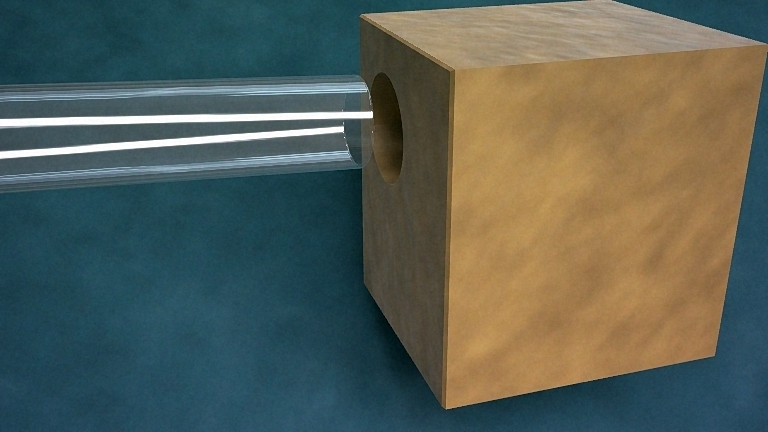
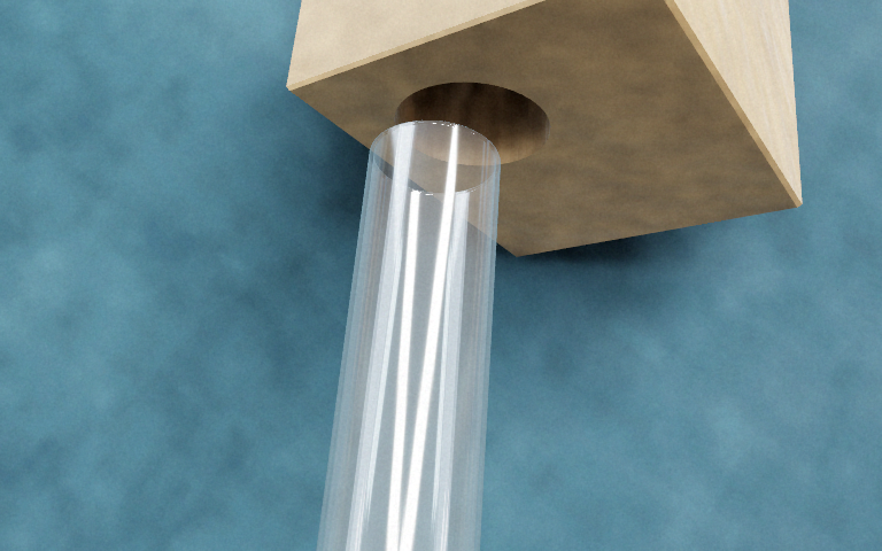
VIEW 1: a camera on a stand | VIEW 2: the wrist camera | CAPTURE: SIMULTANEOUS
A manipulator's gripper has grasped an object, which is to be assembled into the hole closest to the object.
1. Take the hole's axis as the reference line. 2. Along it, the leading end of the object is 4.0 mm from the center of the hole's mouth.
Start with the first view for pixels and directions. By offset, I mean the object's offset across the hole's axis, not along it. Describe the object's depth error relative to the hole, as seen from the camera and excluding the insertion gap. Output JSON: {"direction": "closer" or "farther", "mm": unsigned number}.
{"direction": "farther", "mm": 6}
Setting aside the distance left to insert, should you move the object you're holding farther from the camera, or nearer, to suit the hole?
Nearer
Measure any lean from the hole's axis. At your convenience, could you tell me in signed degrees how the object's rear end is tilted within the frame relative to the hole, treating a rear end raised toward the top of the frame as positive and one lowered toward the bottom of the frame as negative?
+2°
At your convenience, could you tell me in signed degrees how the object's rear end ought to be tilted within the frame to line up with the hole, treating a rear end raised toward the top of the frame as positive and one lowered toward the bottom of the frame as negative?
-2°
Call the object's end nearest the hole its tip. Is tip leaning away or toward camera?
away
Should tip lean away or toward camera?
toward
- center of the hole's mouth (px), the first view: (385, 128)
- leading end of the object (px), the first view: (358, 121)
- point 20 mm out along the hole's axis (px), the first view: (290, 138)
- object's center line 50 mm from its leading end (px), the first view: (113, 133)
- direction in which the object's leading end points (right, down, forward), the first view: [0.93, -0.09, 0.35]
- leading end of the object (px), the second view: (435, 159)
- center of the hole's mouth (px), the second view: (472, 127)
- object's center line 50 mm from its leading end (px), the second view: (404, 488)
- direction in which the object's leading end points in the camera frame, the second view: [0.07, -0.89, 0.45]
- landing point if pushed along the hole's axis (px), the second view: (437, 136)
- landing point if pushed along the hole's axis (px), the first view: (376, 120)
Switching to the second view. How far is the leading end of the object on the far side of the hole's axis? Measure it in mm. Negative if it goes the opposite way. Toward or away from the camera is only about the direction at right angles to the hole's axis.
+4
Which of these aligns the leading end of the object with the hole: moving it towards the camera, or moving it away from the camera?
towards
